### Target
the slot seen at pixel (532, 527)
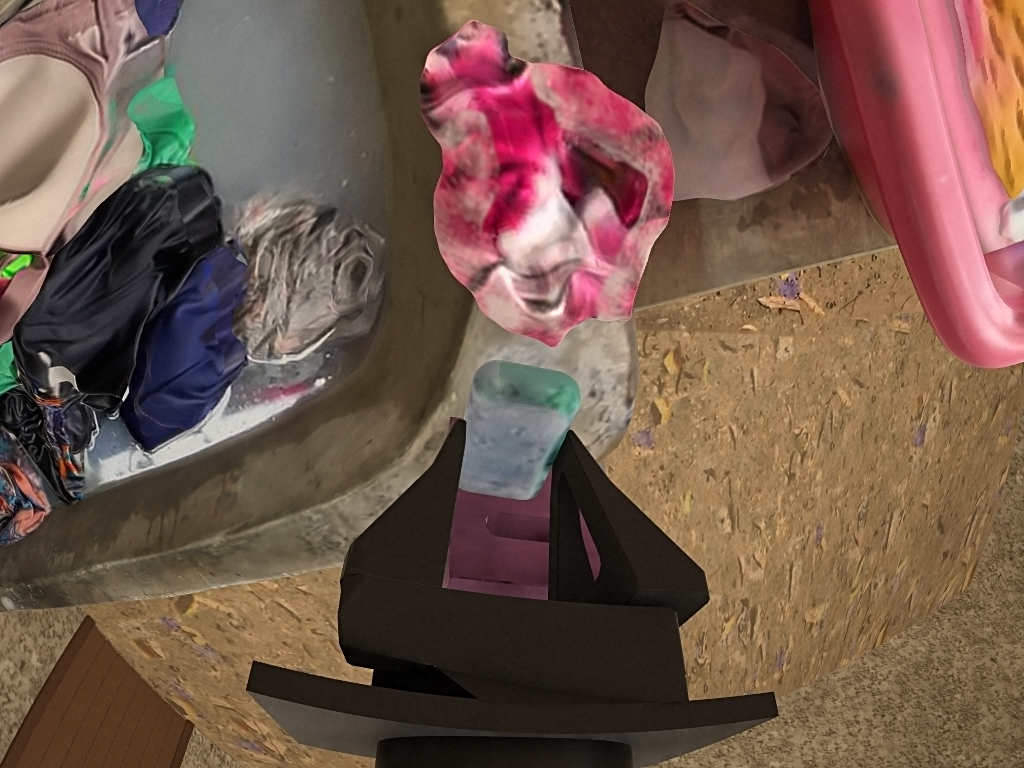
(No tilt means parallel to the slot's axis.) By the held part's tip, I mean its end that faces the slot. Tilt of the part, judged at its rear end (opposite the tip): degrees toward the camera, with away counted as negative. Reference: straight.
23°
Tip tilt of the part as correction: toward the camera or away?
As correction, the tip should be tilted 23° toward the camera.
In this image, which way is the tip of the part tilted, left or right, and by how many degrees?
Left, 4 degrees
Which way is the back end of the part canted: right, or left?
It's canted right.
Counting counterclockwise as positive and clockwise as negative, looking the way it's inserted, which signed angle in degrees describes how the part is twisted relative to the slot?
-3°
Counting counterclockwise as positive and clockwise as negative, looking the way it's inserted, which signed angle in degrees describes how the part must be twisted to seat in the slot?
3°
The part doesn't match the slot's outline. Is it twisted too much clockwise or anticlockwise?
clockwise
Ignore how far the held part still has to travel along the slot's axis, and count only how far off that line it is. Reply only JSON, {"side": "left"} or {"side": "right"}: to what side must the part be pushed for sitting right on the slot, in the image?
{"side": "right"}
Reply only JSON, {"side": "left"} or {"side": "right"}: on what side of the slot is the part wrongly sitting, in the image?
{"side": "left"}
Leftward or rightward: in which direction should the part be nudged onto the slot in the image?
Rightward
